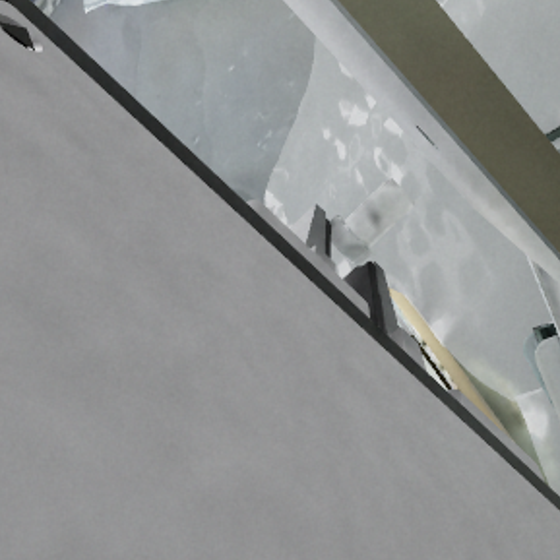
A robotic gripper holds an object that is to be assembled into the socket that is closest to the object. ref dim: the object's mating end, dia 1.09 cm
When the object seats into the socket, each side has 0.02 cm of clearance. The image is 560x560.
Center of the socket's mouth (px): x=429, y=139
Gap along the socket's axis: 15 mm

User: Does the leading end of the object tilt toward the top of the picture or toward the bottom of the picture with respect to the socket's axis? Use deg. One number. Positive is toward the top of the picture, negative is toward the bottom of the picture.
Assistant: 0
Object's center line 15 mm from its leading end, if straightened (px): x=366, y=225
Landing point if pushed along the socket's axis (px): x=441, y=153
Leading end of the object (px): x=403, y=190
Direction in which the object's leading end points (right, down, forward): [0.72, -0.68, -0.12]
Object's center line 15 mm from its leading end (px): x=366, y=225
